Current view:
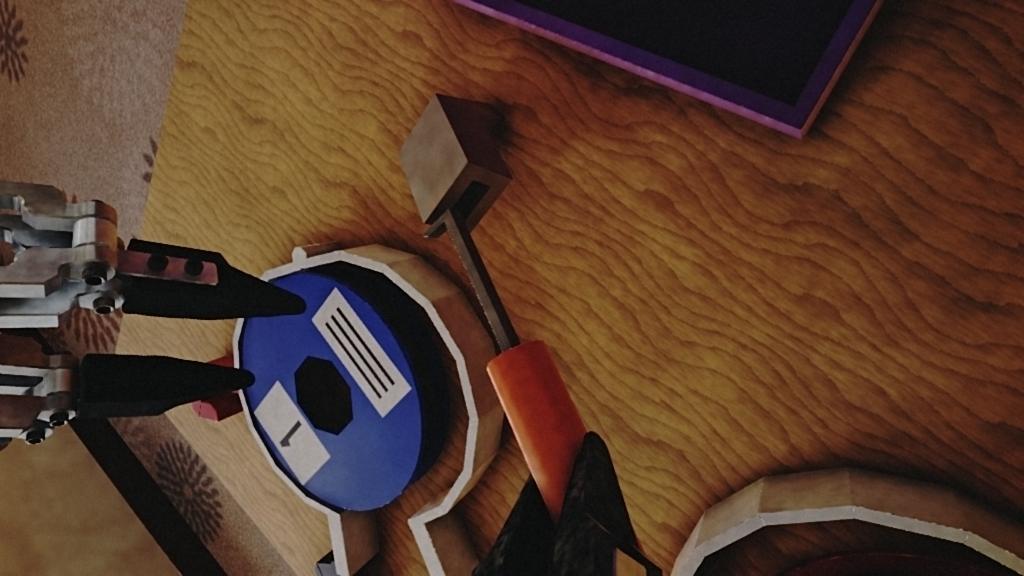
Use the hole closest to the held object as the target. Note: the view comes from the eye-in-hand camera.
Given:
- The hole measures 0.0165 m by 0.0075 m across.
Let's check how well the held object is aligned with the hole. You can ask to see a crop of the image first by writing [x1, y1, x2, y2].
[330, 100, 580, 350]
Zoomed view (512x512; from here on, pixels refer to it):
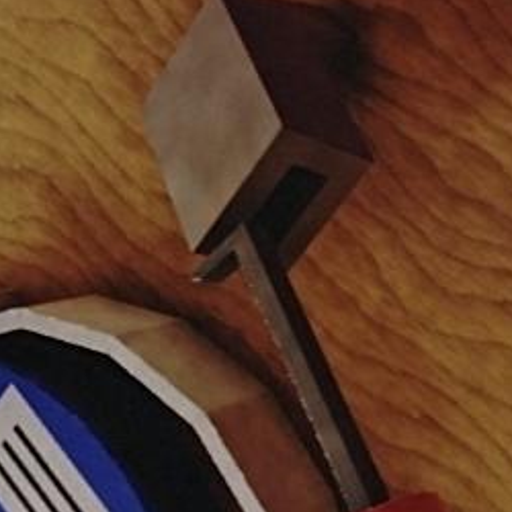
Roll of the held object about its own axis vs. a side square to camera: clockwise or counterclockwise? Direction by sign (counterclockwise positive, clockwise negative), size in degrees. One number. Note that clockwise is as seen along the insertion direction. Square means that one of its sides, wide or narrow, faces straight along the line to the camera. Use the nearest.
36
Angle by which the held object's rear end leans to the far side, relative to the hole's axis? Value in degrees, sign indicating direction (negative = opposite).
15
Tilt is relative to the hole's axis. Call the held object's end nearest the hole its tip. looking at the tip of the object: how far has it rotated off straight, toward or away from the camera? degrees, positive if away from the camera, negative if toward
-15°
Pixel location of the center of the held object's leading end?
(225,249)
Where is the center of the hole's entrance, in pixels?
(283,208)
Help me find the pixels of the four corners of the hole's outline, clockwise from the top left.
(293,164), (329,177), (274,249), (237,239)
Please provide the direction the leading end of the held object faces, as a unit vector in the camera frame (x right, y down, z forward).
[-0.41, -0.85, 0.33]
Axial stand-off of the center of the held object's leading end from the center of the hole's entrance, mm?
5 mm
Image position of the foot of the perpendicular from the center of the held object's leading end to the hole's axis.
(293,231)
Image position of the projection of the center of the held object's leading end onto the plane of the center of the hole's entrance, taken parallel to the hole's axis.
(216,226)
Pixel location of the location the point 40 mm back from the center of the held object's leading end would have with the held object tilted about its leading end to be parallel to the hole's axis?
(304,450)
